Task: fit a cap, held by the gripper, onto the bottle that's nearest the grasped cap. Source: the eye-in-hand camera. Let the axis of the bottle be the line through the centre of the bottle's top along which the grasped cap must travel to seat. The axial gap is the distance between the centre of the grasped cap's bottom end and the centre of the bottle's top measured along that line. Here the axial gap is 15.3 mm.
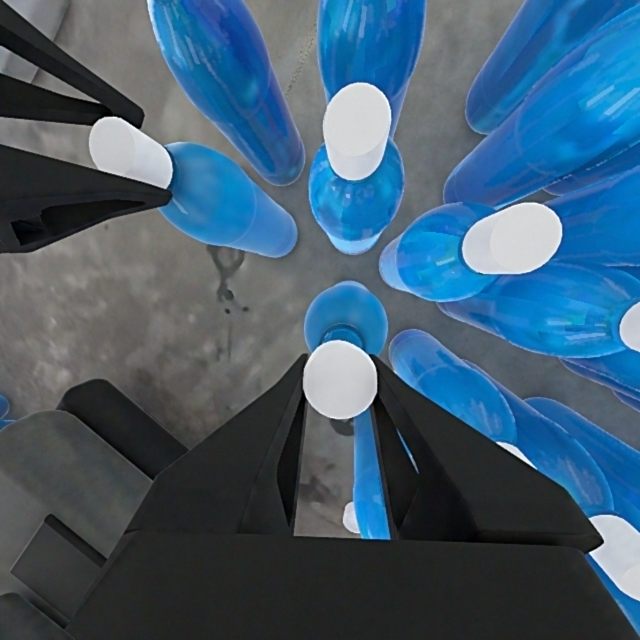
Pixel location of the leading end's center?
[337, 370]
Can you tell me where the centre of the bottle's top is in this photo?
[340, 360]
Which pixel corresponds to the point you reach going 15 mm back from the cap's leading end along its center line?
[339, 377]
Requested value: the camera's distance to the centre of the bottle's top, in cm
13.1 cm
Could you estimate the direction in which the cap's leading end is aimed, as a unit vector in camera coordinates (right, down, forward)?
[0.03, 0.04, 1.00]
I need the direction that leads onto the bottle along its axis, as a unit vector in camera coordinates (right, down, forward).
[0.14, -0.19, 0.97]
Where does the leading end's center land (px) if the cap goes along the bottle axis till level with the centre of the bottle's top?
[339, 359]
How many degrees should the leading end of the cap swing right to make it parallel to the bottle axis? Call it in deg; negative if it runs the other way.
4.5
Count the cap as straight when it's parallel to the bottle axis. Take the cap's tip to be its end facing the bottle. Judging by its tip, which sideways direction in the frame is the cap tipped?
Left
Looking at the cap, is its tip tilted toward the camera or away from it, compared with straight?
away
